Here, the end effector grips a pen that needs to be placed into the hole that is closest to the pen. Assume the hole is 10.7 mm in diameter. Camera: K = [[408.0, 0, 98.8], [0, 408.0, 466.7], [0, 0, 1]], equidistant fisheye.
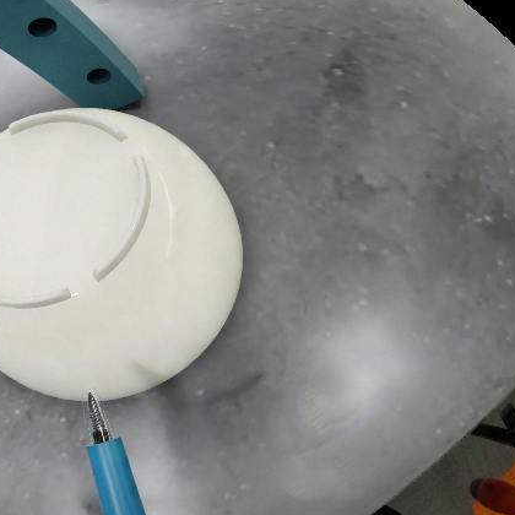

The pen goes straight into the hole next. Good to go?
Not yet. Tilt the pen's back end 9° to the left, pivoting on its leading end. Move the pen 1 mm to the right and 3 mm nearer to the camera. Then slide it straight in.
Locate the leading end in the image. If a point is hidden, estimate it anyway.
(88, 389)
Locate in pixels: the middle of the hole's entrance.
(42, 27)
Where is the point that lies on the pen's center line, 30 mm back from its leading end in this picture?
(118, 494)
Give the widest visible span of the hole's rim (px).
29 px
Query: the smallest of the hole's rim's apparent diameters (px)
19 px
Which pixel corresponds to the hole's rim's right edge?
(57, 25)
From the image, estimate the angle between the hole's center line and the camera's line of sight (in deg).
36°
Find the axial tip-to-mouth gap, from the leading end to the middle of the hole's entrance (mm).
142 mm
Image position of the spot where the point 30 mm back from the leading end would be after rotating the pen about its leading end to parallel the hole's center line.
(102, 498)
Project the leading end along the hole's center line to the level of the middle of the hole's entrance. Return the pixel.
(41, 33)
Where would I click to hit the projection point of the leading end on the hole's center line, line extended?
(90, 388)
